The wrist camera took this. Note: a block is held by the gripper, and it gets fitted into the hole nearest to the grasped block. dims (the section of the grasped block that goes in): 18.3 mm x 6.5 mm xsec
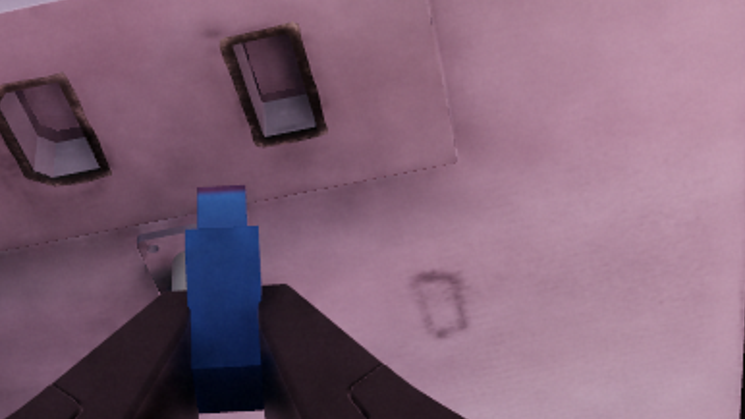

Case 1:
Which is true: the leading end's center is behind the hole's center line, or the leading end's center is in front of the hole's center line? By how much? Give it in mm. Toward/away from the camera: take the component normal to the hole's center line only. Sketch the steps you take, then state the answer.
Leading end at (225, 231), hole at (275, 88)
Gap along the axis ≈ 27.1 mm
Pushed straight in, it lands at (221, 98)
Its miss has a component of 6.7 px away from the viewer
Scale that way ≈ 4.77 px/mm
Offset = 6.7 / 4.77 = 1.4 mm
So: 1.4 mm behind
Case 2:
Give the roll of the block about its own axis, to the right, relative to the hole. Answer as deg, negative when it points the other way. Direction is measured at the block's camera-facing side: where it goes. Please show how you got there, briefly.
Across its leading end, its midline runs from (202, 233) to (248, 230)
Matched to the hole, that would run from (202, 236) to (248, 227)
So it's rolled about 12° to the right
So: +12
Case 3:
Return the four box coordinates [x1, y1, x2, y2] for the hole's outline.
[230, 32, 318, 140]
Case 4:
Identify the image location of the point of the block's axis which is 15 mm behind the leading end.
(227, 317)
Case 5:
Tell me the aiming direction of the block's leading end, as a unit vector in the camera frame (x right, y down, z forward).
[-0.04, -0.70, 0.72]
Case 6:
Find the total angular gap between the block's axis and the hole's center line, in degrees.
1
